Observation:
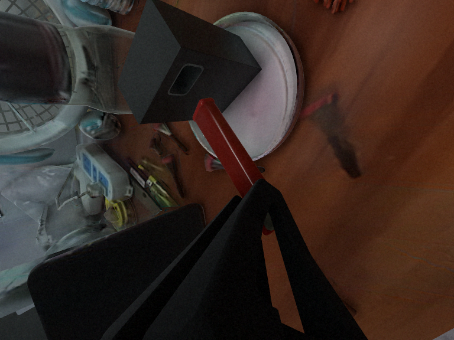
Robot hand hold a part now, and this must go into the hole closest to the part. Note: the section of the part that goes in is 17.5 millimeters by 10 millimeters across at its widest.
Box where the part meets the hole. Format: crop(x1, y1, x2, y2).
crop(90, 0, 300, 210)
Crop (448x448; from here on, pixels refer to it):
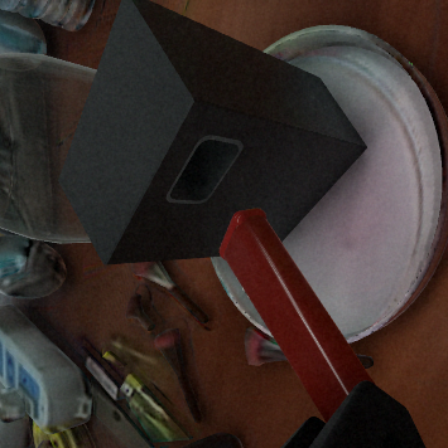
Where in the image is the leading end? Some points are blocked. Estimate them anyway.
[237, 228]
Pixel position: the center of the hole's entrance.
[204, 172]
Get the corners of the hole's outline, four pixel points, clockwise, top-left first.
[202, 137], [242, 145], [205, 201], [166, 199]
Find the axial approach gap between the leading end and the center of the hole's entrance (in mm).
19.1
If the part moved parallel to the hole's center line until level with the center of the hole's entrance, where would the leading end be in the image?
[205, 174]
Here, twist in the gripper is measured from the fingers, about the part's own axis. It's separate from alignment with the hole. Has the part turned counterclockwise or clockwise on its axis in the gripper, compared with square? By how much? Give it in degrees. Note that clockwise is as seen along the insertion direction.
16° counterclockwise
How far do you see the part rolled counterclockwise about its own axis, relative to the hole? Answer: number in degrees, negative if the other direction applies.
14
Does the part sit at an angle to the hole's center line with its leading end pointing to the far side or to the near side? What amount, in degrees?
3° to the far side
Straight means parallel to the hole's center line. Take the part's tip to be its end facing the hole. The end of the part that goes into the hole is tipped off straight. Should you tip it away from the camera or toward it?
toward
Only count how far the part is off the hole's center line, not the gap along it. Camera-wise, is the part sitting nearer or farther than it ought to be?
farther
